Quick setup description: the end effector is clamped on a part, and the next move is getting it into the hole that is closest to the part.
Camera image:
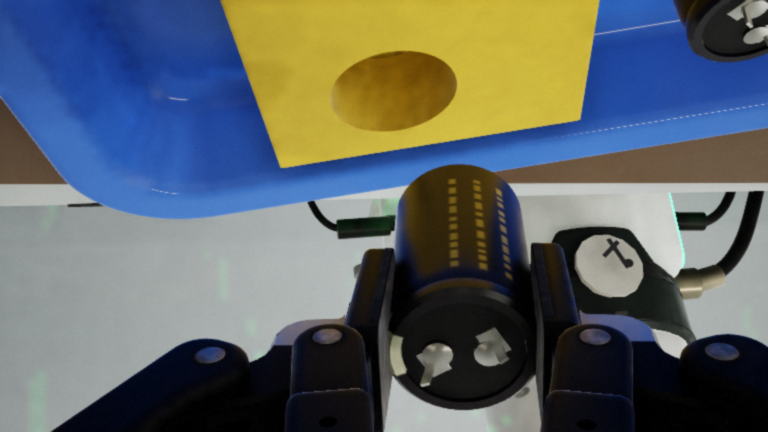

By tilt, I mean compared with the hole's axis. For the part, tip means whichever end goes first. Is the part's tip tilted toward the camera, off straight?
No.

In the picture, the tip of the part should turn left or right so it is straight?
left

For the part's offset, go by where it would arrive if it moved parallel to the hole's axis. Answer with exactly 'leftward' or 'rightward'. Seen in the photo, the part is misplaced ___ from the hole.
rightward

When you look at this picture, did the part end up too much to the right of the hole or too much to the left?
right

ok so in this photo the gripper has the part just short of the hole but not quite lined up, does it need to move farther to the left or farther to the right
farther to the left
